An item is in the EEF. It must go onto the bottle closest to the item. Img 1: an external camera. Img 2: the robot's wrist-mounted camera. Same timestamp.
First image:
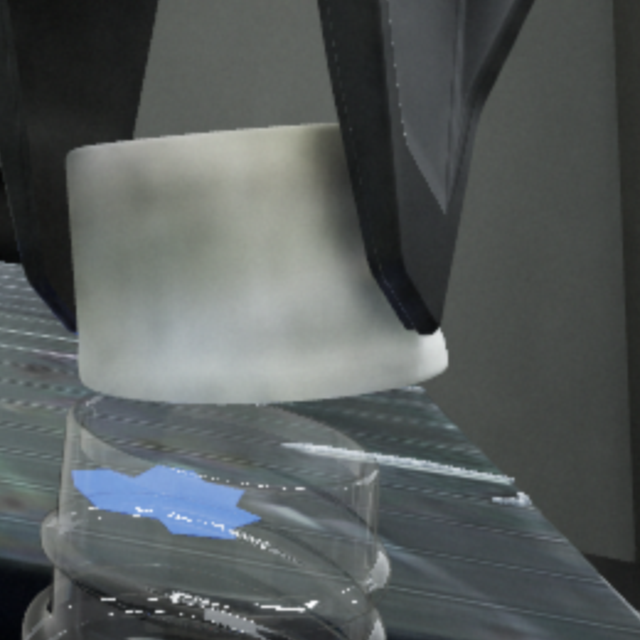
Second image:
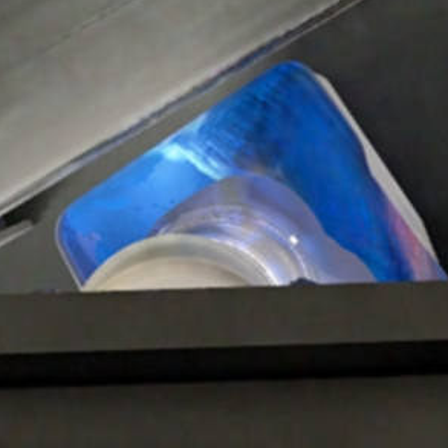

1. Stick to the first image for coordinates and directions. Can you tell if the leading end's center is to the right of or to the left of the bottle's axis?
right
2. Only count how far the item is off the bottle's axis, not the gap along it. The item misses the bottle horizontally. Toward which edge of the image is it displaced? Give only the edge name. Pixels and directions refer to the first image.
right
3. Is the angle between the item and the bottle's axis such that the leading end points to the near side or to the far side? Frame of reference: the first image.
near side
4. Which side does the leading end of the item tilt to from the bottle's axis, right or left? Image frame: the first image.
right
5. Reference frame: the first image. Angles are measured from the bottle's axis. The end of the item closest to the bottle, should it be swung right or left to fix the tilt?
It should be swung left.
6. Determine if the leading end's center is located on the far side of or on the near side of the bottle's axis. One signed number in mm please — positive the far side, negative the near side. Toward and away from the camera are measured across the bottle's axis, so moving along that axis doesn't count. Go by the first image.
1.4
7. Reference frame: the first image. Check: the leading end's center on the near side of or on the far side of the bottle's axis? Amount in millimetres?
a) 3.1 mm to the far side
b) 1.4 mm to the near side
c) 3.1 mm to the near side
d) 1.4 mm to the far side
d
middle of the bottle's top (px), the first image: (219, 429)
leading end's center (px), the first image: (258, 369)
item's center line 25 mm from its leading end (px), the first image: (223, 140)
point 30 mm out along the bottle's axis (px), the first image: (230, 151)
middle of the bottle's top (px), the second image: (202, 332)
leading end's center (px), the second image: (178, 360)
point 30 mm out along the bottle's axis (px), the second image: (168, 384)
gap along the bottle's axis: 6.6 mm
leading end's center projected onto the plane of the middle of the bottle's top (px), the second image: (185, 349)
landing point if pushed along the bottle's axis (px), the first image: (255, 433)
